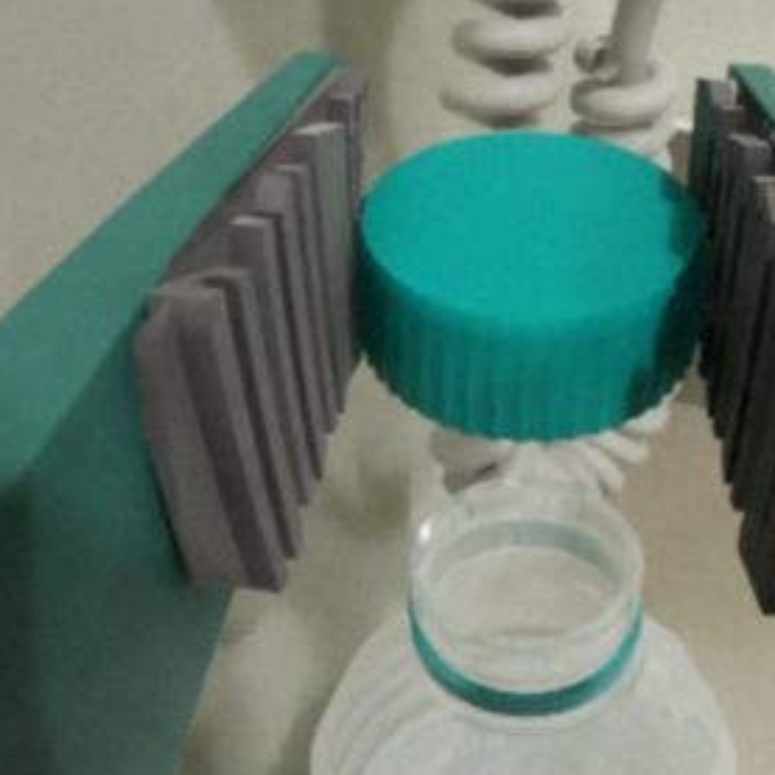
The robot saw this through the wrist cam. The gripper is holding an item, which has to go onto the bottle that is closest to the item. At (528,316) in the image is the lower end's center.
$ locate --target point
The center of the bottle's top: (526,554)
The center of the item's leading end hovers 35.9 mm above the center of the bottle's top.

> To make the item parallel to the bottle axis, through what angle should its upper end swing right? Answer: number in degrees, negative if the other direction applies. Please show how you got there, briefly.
Lower end at (528,316)
10 mm back along its center line: (531,229)
If it were straight, that would be at (530,224)
The difference has a component of 0.9 px right
At about 11.41 px/mm, that's 0.9 / 11.41 = 0.1 mm
Its upper end leans asin(0.1 / 10) = 1° that way, so its lower end points left
=> -1
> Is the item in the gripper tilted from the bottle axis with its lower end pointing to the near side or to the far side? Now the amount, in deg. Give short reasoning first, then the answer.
Lower end at (528,316)
10 mm back along its center line: (531,229)
If it were straight, that would be at (530,224)
The difference has a component of 4.0 px to the near side
At about 5.68 px/mm, that's 4.0 / 5.68 = 0.7 mm
Its upper end leans asin(0.7 / 10) = 4° that way, so its lower end points to the far side
=> 4 degrees to the far side
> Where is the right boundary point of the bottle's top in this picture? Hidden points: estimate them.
(643,553)
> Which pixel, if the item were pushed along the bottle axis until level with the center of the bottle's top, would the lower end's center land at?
(525,550)
